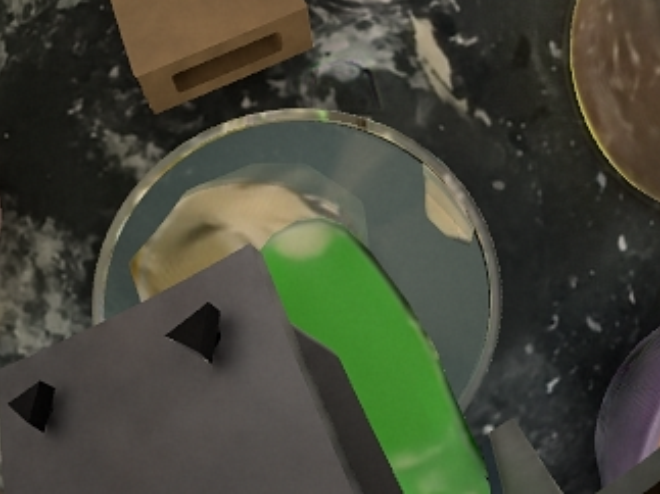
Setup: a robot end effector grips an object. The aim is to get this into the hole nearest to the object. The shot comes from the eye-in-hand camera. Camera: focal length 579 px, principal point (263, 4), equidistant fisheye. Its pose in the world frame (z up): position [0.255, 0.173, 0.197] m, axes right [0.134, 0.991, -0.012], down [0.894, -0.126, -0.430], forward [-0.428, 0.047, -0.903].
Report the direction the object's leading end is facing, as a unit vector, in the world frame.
[-0.92, -0.31, -0.26]
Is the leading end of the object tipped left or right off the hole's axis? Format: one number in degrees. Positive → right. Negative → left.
-1
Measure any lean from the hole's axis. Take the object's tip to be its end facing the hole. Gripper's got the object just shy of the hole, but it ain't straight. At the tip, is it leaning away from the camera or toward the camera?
Toward
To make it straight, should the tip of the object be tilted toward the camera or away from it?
The tip should be tilted 9° away from the camera.
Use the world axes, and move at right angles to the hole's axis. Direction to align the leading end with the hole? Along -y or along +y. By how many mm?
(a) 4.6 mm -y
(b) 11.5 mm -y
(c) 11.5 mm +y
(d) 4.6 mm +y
d
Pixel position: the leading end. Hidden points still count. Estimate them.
(289, 224)
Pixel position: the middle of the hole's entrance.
(228, 62)
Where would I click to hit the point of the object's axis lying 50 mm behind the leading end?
(398, 418)
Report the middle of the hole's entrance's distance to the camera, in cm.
16.4 cm
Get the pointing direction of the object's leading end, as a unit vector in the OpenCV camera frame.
[-0.42, -0.67, 0.61]
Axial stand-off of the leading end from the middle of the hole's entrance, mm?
53.6 mm
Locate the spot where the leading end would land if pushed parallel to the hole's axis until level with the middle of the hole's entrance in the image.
(213, 70)
